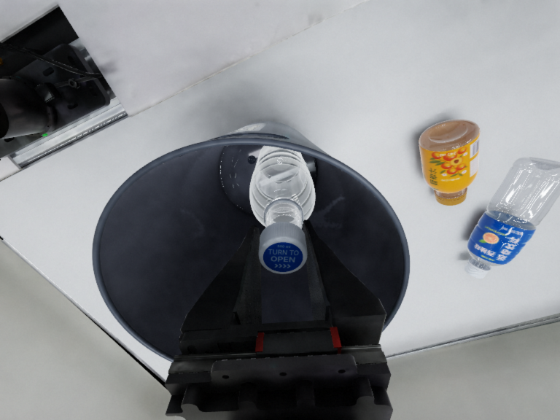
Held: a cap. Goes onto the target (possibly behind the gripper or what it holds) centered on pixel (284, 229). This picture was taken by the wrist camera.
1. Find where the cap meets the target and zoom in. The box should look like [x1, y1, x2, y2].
[230, 180, 330, 280]
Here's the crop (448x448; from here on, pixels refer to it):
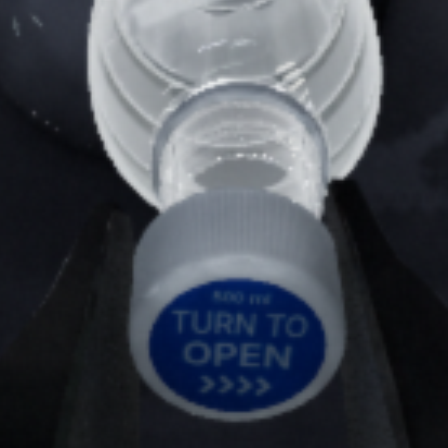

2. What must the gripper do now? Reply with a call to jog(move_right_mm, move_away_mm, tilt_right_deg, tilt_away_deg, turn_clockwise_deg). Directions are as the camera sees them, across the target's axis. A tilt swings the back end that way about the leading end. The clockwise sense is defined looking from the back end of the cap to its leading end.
jog(1.4, -1.5, 1, -5, 0)
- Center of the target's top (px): (243, 219)
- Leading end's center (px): (236, 271)
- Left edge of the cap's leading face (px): (133, 274)
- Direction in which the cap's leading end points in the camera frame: [0.00, -0.52, 0.85]
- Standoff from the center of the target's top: 12 mm
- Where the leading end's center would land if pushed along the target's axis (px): (234, 227)
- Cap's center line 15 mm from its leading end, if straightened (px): (238, 333)
